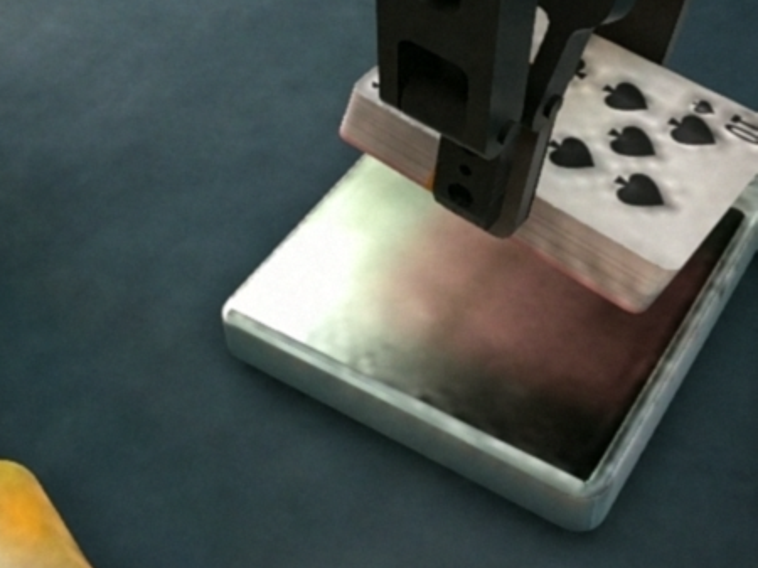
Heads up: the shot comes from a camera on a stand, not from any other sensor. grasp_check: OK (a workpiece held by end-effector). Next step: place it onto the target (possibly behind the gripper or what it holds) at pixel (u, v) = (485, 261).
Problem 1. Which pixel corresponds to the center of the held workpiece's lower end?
(540, 154)

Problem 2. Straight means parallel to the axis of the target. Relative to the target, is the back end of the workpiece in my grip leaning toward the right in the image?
Yes

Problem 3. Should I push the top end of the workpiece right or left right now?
Left

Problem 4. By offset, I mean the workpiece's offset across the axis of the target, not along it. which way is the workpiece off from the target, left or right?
right

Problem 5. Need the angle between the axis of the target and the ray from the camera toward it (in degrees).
44

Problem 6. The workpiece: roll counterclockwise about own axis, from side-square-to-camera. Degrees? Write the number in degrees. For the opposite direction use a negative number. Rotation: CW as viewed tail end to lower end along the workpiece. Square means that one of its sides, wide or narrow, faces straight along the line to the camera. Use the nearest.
-20

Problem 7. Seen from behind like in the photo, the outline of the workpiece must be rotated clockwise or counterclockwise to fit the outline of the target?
counterclockwise

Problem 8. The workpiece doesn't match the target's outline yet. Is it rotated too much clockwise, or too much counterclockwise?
It's rotated too much clockwise.

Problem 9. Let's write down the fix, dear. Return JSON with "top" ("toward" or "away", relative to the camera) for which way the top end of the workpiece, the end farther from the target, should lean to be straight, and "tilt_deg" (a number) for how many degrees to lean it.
{"top": "away", "tilt_deg": 4}

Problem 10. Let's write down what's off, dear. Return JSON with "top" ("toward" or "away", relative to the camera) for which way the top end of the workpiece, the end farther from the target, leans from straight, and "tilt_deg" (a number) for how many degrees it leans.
{"top": "toward", "tilt_deg": 4}

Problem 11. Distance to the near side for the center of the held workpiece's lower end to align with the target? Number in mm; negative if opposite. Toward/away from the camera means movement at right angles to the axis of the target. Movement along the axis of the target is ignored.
15.5

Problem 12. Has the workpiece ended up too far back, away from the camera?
Yes

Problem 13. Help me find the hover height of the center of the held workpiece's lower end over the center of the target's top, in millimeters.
23.9

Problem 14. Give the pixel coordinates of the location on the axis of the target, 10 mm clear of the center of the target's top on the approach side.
(486, 233)

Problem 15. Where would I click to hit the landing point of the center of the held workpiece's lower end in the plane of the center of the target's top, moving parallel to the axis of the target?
(534, 222)

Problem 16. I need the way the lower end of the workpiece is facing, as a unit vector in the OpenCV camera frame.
[0.01, 0.65, 0.76]
